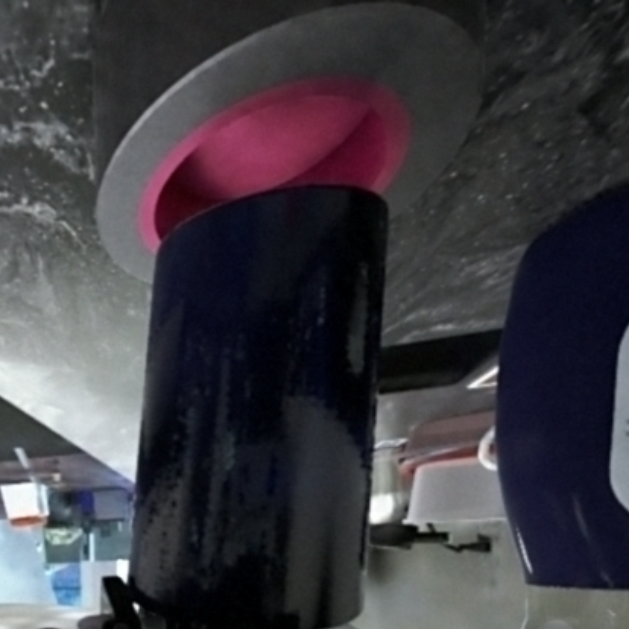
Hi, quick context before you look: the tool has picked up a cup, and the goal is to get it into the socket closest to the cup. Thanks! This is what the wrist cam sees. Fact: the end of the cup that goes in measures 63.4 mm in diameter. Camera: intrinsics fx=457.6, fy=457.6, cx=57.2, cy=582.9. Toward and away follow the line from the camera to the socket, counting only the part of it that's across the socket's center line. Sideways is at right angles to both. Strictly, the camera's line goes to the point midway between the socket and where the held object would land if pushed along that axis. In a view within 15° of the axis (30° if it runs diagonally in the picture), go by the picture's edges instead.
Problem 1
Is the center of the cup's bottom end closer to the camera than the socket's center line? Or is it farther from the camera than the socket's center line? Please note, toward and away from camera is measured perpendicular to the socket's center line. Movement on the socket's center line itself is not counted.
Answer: Closer
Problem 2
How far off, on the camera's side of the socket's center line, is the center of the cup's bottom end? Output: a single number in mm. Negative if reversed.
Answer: 16.6
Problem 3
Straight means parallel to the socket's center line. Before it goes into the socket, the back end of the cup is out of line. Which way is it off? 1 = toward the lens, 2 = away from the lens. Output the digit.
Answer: 2
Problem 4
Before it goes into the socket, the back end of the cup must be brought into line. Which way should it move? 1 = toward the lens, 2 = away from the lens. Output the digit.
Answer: 1
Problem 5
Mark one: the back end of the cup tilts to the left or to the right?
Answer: left
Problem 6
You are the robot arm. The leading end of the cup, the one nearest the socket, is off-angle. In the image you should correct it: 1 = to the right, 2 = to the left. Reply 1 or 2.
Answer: 2
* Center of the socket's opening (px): (260, 199)
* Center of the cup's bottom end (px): (262, 236)
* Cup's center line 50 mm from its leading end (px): (248, 421)
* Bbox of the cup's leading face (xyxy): [156, 178, 389, 273]
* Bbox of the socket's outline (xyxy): [153, 96, 388, 264]
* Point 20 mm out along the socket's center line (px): (260, 265)
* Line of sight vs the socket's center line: 57°
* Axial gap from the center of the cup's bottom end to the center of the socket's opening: 20.9 mm
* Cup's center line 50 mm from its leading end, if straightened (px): (263, 415)
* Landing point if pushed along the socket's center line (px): (262, 158)
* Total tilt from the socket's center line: 13°
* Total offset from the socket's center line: 16.6 mm
